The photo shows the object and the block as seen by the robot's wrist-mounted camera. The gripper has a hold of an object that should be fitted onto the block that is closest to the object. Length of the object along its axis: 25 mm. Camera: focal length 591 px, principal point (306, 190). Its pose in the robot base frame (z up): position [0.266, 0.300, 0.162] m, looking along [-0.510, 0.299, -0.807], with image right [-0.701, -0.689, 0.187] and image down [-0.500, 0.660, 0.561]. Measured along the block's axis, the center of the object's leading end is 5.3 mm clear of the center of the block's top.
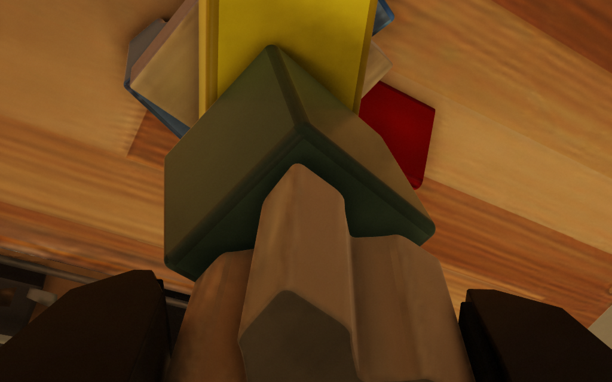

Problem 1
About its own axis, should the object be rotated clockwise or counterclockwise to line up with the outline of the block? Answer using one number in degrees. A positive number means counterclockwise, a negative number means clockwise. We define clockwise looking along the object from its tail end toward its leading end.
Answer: -7
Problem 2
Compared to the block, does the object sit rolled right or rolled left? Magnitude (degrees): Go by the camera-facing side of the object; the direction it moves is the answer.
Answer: Left, 7°
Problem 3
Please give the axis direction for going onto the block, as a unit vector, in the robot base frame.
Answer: [0.00, 0.00, -1.00]
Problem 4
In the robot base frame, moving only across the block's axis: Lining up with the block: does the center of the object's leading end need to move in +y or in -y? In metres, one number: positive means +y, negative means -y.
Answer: 0.000
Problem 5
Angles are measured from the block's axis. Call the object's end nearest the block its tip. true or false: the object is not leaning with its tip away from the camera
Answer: false
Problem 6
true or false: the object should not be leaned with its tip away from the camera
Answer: true
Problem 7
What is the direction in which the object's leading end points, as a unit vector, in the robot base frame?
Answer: [-0.23, -0.07, -0.97]
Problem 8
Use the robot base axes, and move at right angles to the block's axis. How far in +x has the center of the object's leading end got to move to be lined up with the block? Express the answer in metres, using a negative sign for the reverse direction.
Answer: 0.000
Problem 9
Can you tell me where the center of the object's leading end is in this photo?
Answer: (314, 273)
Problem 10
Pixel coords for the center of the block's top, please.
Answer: (306, 250)
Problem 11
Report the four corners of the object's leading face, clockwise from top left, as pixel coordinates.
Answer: (296, 158), (443, 260), (329, 367), (189, 286)
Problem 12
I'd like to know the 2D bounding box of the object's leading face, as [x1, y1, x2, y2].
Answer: [189, 158, 443, 367]
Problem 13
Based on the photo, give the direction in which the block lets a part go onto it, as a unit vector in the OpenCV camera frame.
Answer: [-0.19, -0.56, 0.81]
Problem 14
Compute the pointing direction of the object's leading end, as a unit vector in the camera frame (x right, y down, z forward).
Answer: [0.03, -0.47, 0.88]
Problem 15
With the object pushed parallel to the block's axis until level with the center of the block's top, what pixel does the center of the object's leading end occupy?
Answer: (307, 249)
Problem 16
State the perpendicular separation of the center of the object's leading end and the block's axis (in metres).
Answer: 0.000 m
